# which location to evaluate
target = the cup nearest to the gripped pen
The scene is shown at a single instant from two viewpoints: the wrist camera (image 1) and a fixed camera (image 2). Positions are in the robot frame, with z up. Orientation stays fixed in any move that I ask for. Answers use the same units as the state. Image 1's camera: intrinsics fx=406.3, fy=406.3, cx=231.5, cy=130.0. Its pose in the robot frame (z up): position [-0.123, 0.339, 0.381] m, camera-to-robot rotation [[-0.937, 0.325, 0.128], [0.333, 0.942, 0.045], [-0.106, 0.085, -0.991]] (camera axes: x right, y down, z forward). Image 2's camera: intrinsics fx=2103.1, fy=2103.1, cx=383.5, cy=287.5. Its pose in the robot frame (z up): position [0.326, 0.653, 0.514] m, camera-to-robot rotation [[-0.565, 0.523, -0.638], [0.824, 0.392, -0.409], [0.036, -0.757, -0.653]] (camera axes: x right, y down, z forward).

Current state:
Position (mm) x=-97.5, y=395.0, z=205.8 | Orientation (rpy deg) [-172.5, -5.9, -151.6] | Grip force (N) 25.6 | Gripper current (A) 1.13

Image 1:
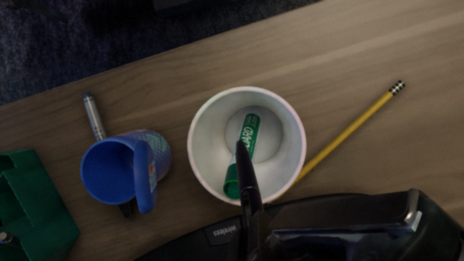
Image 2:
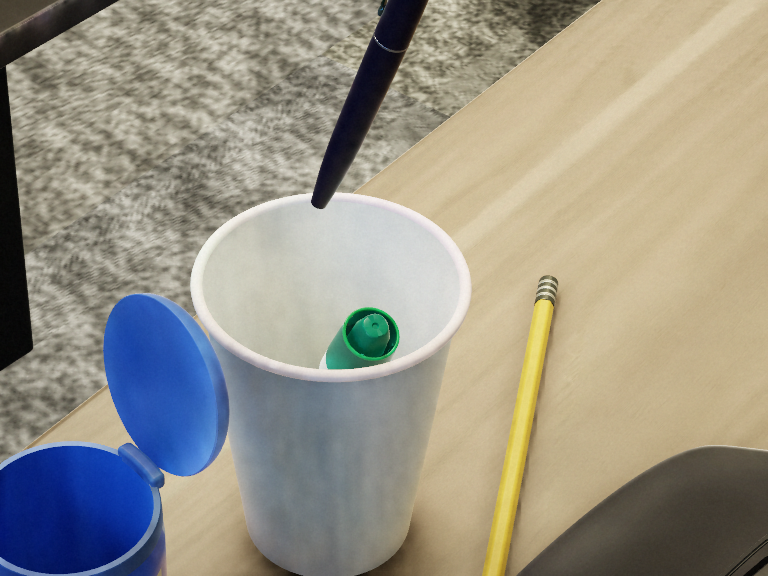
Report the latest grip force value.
25.6 N
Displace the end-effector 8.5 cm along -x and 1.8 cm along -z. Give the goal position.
x=-182.5, y=395.0, z=187.8
